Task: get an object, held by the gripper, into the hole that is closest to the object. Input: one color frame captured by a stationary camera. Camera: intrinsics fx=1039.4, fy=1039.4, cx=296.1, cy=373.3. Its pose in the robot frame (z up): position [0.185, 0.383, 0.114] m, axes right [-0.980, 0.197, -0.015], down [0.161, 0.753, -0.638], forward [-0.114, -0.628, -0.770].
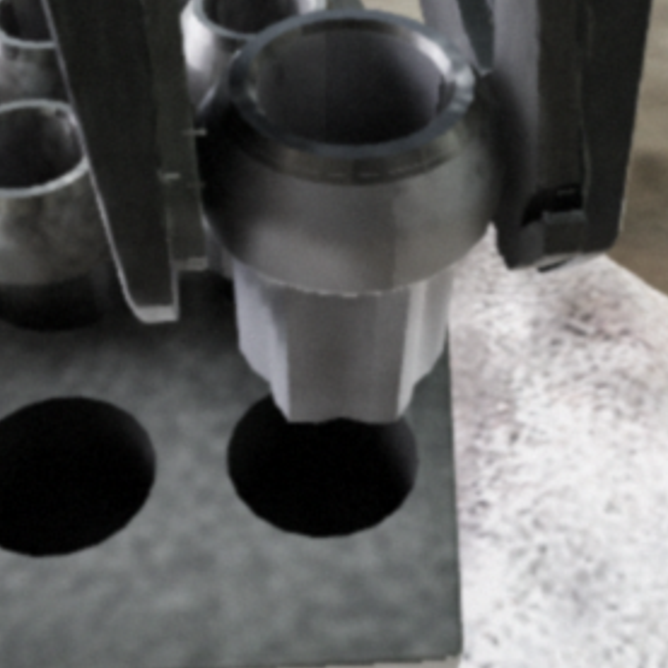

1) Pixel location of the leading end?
[341, 353]
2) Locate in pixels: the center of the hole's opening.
[322, 455]
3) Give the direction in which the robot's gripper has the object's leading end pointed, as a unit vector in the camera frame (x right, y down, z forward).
[0.01, 0.62, 0.79]
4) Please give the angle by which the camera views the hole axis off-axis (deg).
35 degrees
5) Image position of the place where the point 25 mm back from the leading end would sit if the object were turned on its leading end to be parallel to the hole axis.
[347, 112]
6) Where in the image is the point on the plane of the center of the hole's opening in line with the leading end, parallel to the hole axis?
[338, 448]
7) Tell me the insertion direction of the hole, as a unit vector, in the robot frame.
[0.00, 0.00, -1.00]
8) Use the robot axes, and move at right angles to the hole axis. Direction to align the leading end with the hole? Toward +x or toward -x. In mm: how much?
+x, 1.7 mm
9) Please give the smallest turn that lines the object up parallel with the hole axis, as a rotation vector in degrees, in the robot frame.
[2, 0, 0]
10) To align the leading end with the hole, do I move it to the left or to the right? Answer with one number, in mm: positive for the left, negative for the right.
1.5
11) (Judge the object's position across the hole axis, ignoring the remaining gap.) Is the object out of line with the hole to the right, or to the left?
right
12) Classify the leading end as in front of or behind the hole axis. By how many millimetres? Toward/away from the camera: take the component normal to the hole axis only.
Behind, 0.9 mm
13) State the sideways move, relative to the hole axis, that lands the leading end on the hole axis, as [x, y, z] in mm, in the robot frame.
[1.7, 0.5, 0.0]
